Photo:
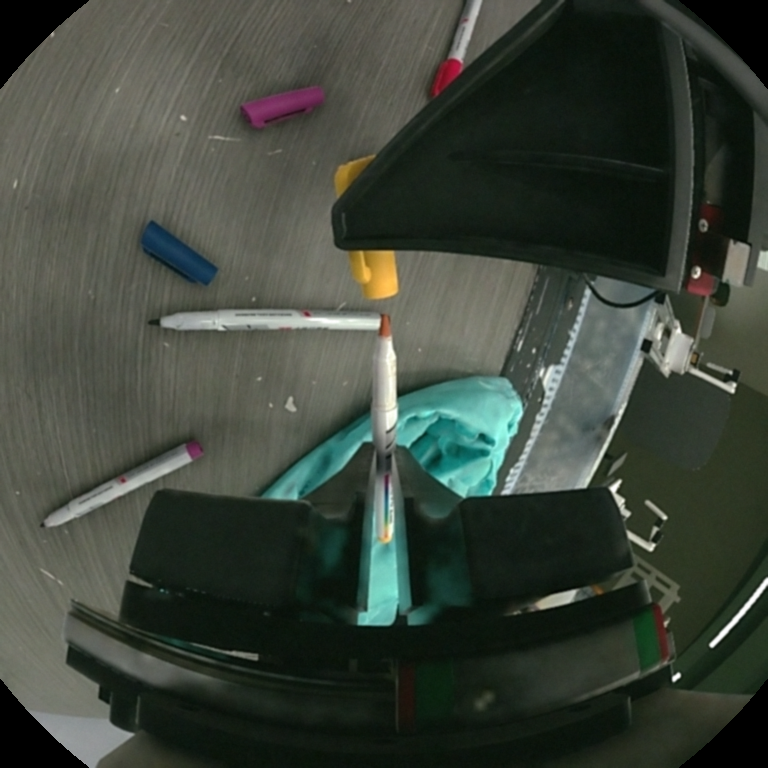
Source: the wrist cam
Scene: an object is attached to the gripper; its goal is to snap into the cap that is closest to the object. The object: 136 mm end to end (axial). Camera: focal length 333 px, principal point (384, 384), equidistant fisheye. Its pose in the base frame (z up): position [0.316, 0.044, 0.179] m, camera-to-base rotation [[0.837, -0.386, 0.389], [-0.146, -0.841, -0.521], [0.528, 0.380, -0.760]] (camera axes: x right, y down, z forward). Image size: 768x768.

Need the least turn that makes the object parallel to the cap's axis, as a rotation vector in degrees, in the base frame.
[-6, 0, 6]
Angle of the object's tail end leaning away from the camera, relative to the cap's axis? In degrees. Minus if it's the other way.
2.1
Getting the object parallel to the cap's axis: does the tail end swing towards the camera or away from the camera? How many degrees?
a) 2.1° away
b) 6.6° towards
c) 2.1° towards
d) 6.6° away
c
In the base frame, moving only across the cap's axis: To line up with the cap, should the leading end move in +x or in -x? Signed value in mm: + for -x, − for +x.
2.3
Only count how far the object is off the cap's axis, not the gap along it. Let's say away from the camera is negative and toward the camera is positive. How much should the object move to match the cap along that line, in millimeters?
+4.2 mm
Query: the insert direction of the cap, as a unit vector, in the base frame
[0.00, 1.00, 0.02]
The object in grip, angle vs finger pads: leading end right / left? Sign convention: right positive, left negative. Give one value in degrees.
-0.3
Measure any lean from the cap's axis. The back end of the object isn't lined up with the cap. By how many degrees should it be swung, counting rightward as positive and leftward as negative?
+7.8°
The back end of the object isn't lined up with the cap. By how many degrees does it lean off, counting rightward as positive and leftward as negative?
-7.8°
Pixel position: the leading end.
(384, 314)
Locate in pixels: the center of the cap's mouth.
(380, 293)
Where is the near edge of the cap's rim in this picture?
(381, 297)
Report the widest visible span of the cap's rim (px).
30
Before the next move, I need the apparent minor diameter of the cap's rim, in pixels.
9
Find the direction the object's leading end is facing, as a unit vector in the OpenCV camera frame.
[0.00, -0.83, -0.56]
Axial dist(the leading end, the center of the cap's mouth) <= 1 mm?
No
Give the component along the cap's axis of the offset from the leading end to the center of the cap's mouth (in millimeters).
8.5
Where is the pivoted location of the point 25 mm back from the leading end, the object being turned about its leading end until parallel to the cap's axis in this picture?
(394, 379)
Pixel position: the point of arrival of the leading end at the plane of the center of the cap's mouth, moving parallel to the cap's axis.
(380, 289)
